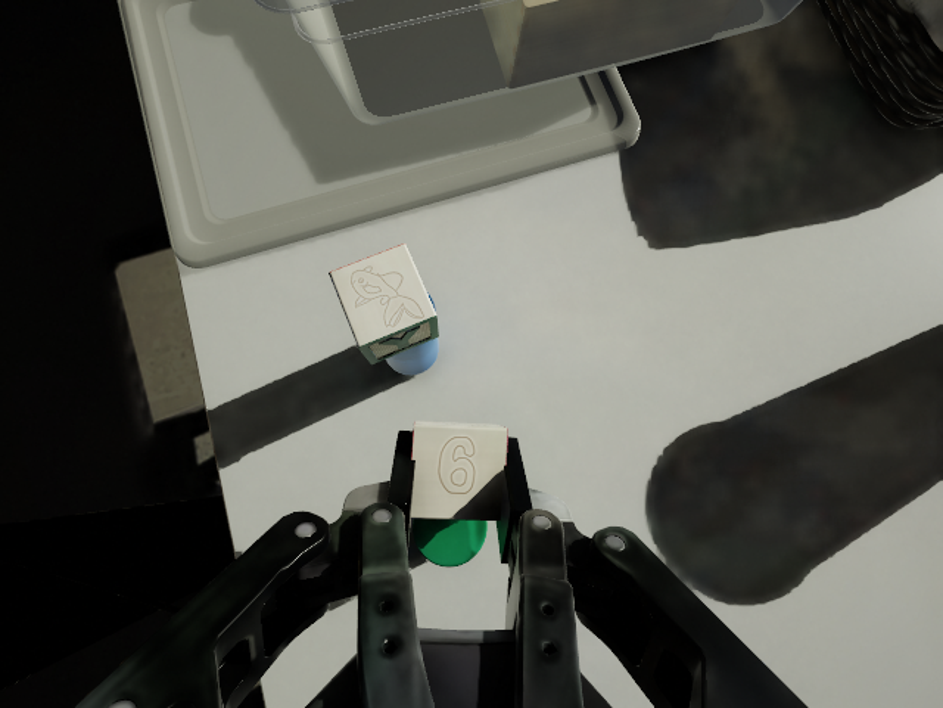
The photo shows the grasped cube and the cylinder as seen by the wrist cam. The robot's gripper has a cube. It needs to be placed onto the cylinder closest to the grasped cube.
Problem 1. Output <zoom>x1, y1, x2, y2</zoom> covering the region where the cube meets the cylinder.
<zoom>230, 230, 610, 610</zoom>
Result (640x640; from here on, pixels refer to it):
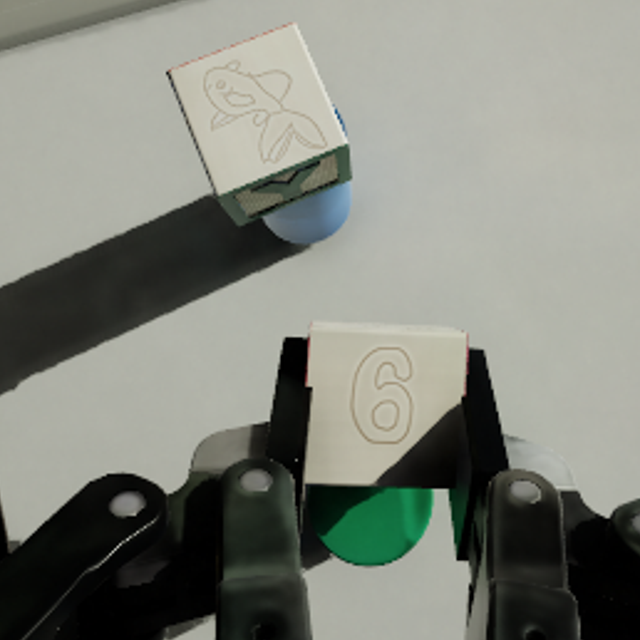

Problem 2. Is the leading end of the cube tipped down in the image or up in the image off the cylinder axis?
Up

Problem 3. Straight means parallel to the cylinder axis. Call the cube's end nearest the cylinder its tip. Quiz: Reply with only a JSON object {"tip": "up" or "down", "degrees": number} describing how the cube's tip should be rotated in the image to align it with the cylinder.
{"tip": "down", "degrees": 8}

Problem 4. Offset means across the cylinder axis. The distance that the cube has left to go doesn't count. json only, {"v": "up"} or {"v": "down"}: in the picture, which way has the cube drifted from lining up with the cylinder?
{"v": "up"}

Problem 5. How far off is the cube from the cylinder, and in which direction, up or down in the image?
23.7 mm up

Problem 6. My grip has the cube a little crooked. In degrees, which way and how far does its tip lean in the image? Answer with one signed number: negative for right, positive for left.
3°

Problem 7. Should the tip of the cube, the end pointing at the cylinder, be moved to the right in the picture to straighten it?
Yes

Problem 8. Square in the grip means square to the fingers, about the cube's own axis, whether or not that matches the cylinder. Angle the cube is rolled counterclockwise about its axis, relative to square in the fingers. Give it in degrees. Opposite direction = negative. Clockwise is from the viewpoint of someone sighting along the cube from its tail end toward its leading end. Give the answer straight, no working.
1

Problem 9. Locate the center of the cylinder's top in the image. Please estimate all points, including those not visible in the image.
(370, 498)

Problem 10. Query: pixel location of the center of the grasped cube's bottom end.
(375, 389)

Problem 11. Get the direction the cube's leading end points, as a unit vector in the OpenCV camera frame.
[-0.10, 0.09, 0.99]

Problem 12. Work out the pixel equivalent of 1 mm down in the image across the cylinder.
4.7

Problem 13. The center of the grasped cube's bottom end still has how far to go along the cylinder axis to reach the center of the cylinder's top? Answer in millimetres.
Hard to tell from nearly end-on: roughly 1 to 22 mm. A look from the side would help.

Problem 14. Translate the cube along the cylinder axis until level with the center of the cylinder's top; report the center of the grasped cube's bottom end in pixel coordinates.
(375, 390)

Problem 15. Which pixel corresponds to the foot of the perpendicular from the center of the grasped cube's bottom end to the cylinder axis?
(370, 501)
